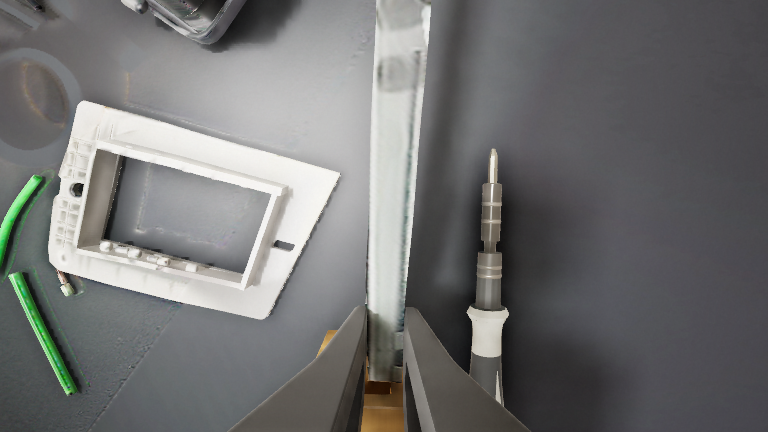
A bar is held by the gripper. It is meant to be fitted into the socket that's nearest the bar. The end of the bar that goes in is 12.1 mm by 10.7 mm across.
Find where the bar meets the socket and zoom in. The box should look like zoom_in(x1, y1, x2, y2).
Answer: zoom_in(260, 220, 450, 410)
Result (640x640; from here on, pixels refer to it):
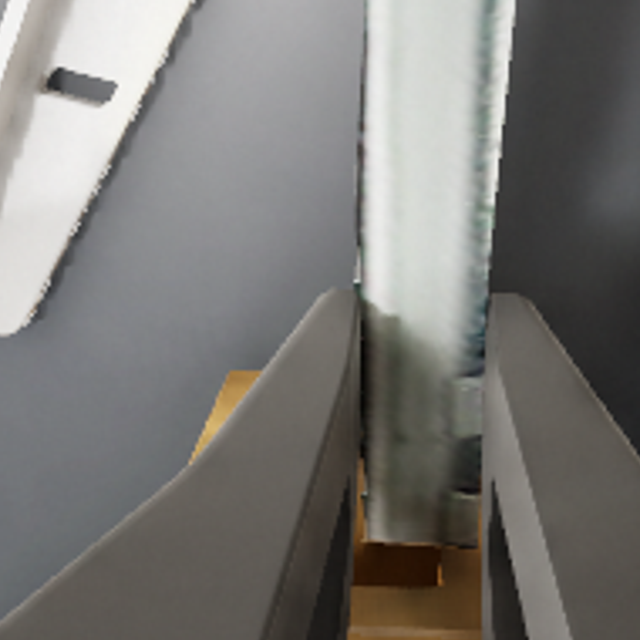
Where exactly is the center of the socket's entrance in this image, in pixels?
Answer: (372, 548)
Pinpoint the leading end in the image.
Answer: (422, 502)
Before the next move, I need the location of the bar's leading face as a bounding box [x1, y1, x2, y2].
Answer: [360, 453, 479, 556]
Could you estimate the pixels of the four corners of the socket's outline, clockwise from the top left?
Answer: (310, 510), (441, 515), (441, 589), (295, 583)
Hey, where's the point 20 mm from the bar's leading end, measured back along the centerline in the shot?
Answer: (429, 323)
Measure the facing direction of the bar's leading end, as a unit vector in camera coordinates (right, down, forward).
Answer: [-0.03, 0.92, 0.39]
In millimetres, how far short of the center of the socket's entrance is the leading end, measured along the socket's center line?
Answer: 3.3 mm
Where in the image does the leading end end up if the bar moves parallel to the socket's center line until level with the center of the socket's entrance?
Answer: (420, 537)
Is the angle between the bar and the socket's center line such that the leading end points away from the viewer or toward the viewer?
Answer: away
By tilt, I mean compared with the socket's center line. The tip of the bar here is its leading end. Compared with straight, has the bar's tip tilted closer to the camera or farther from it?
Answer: Farther from the camera.
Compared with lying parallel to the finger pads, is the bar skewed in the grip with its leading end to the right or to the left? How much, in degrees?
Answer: 0°
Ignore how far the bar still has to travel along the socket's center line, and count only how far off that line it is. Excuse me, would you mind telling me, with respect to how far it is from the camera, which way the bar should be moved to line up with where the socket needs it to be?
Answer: Nearer the camera
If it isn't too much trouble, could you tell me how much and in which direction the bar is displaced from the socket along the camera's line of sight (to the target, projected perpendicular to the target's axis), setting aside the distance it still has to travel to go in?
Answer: 2.2 mm away from the camera
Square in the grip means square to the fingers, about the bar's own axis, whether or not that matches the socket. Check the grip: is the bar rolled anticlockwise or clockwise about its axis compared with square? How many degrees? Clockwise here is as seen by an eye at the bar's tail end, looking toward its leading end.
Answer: 2° clockwise
